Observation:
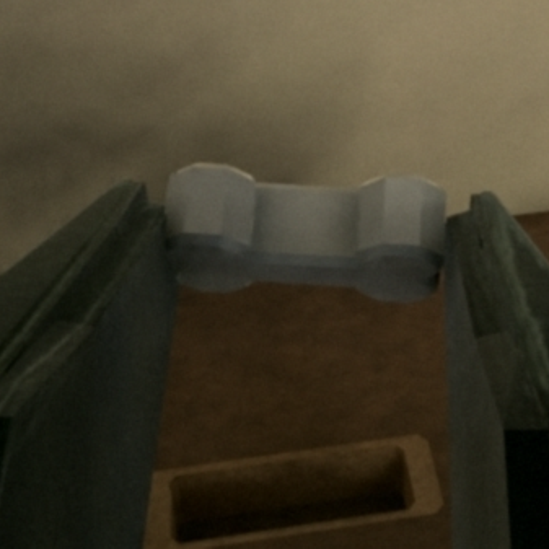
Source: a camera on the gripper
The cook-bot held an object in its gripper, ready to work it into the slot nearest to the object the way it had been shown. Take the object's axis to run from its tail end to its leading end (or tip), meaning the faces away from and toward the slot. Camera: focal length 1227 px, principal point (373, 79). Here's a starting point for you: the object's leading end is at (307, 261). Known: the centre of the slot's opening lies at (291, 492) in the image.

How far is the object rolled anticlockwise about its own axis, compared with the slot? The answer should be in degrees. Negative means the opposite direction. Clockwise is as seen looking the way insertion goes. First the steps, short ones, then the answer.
Across its leading end, its midline runs from (190, 254) to (425, 267)
Matched to the slot, that would run from (190, 278) to (423, 244)
So it's rolled about 12° clockwise
Final answer: -12

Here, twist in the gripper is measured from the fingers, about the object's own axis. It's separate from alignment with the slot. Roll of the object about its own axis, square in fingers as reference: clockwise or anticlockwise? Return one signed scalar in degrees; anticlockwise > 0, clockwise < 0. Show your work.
Across its leading end, its midline runs from (190, 254) to (425, 267)
Square in the fingers, that would run from (190, 259) to (425, 262)
So it's rolled about 2° clockwise
Final answer: -2

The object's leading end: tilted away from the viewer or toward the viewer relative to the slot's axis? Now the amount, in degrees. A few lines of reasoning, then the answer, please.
If it were straight, the object would be seen about 47° from end-on
It's seen about 21° from end-on
Its tail end leans 47 - 21 = 26° toward the viewer, so its leading end points away from the viewer
Final answer: 26° away

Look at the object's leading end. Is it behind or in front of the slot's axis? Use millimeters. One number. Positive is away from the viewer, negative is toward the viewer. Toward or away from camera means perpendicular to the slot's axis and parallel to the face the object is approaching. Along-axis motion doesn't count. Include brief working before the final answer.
Leading end at (307, 261), slot at (291, 492)
Gap along the axis ≈ 36.5 mm
Pushed straight in, it lands at (317, 453)
Its miss has a component of 36.8 px away from the viewer
Scale that way ≈ 5.96 px/mm
Offset = 36.8 / 5.96 = 6.2 mm
Final answer: +6.2
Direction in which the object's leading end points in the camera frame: [-0.02, 0.49, 0.87]
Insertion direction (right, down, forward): [0.01, 0.82, 0.57]
